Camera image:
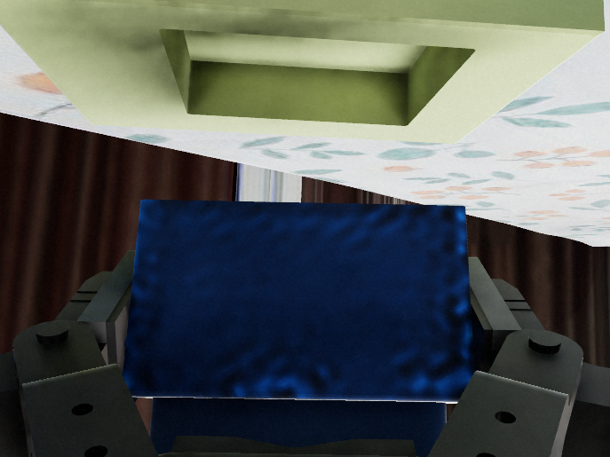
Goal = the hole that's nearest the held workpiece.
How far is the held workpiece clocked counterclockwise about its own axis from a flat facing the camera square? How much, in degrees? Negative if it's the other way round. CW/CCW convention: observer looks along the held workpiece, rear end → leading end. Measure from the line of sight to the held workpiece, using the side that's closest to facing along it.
1
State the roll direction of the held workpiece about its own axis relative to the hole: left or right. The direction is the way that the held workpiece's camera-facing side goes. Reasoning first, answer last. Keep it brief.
Across its leading end, its midline runs from (169, 238) to (437, 243)
Matched to the hole, that would run from (168, 235) to (435, 246)
So it's rolled about 5° left
Answer: Left
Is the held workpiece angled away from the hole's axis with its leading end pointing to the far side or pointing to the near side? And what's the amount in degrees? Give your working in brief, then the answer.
If it were straight, the held workpiece would be seen about 85° from end-on
It's seen about 76° from end-on
Its rear end leans 85 - 76 = 9° to the near side, so its leading end points to the far side
Answer: Far side, 9°
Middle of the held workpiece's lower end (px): (303, 240)
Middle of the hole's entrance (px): (307, 87)
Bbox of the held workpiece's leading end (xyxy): [139, 199, 466, 269]
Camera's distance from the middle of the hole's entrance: 17.1 cm
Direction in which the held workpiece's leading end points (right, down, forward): [0.02, -0.95, 0.32]
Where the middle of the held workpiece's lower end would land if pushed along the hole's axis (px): (309, 86)
